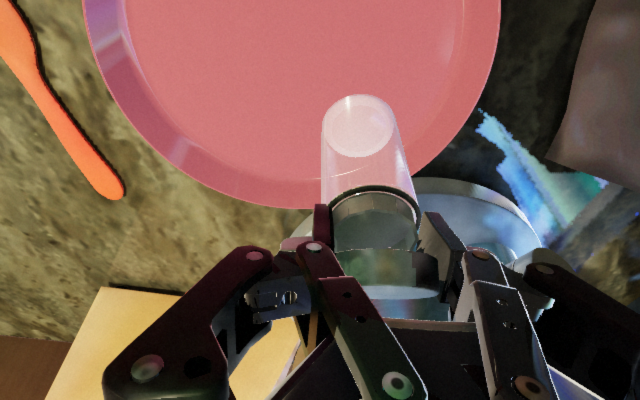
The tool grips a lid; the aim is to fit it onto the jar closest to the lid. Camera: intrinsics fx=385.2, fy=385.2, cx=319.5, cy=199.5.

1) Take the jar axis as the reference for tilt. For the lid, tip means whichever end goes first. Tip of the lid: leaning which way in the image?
Right

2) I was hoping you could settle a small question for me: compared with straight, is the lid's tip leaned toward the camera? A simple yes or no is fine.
Yes

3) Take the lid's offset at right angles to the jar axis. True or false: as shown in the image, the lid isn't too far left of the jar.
True

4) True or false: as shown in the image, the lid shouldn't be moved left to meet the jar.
False
